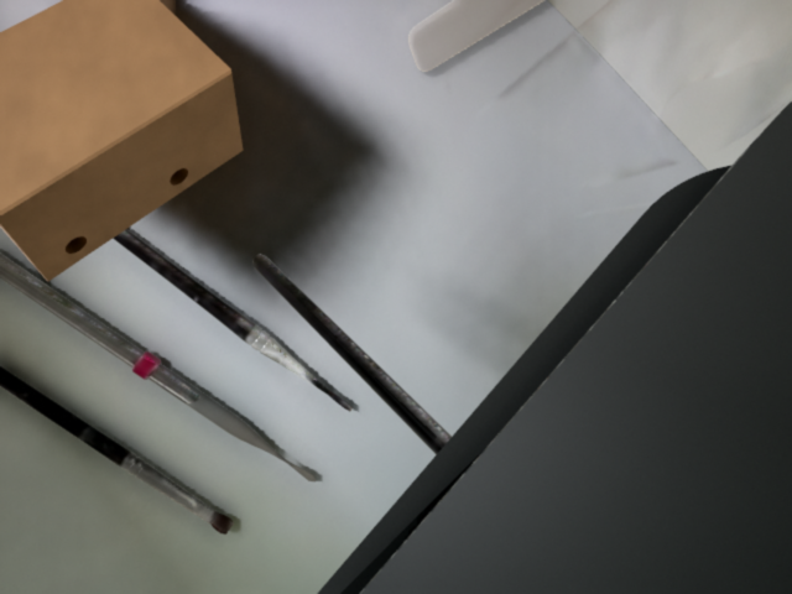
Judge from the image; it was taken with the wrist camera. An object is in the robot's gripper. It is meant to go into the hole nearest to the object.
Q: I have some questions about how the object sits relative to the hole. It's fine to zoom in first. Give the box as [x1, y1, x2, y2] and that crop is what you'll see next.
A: [90, 100, 350, 360]
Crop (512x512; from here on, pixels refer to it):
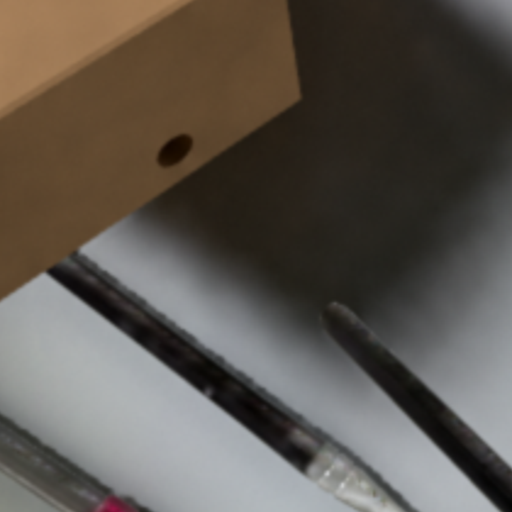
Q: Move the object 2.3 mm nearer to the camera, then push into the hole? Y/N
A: No. Swing the object's back end 11° further from the camera, pivoting on its leading end. Then make that move, and guide it straight in.
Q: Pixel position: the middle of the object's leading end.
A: (326, 310)
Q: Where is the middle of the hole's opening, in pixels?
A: (174, 151)
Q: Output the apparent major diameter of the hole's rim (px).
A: 43
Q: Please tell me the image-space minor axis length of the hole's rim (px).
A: 23
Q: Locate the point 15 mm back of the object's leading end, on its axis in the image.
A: (405, 389)
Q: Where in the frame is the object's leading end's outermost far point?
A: (332, 316)
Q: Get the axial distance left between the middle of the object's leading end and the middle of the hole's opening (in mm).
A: 27.5
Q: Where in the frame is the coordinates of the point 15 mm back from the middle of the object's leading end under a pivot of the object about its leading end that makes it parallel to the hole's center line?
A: (410, 397)
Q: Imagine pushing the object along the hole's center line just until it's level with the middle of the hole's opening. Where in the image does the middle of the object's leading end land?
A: (180, 159)
